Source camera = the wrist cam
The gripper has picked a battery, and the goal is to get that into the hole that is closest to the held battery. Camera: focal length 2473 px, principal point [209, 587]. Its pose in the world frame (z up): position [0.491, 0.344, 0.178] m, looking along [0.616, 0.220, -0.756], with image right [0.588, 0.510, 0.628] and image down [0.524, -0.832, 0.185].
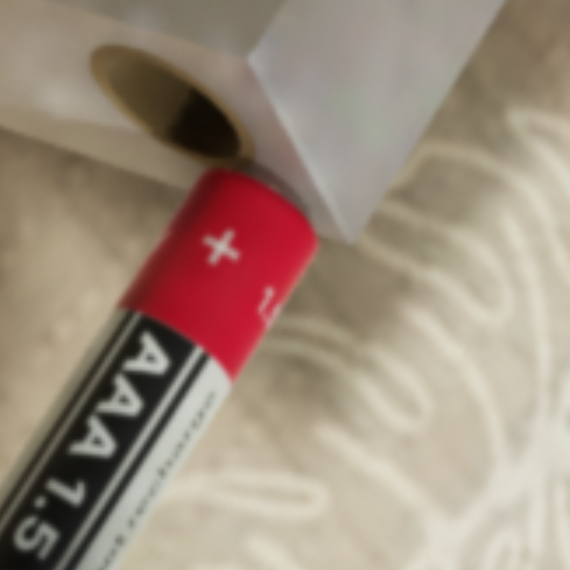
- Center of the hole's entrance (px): [172, 108]
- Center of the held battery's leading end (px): [269, 196]
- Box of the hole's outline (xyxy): [105, 57, 240, 158]
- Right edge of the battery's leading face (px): [326, 233]
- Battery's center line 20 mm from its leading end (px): [127, 417]
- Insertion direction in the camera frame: [0.51, -0.83, 0.22]
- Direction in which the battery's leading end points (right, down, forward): [0.51, -0.83, 0.22]
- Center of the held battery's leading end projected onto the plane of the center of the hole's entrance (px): [271, 192]
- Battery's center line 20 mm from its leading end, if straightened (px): [128, 418]
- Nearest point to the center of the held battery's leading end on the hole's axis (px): [170, 112]
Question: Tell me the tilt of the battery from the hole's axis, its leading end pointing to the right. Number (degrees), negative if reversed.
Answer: 0
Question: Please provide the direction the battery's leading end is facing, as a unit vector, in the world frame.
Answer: [0.01, 1.00, 0.00]
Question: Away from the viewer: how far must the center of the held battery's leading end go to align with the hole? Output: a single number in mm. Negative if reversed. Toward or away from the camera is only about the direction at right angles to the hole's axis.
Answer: -3
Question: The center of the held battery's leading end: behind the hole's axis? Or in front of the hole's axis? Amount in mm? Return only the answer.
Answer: 3 mm behind
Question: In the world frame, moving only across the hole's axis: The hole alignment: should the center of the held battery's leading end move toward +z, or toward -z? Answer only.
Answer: -z
